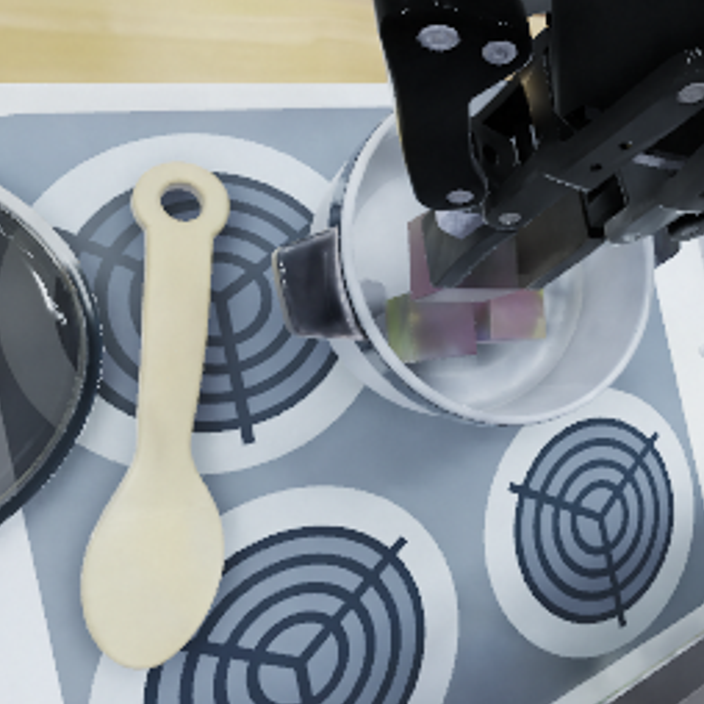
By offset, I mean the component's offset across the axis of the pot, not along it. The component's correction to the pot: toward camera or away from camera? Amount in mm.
Away from camera, 32 mm.
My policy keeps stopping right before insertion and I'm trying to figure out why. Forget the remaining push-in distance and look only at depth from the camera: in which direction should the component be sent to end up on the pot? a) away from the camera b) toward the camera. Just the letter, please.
a
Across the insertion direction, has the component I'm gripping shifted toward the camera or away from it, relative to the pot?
It has shifted toward the camera.
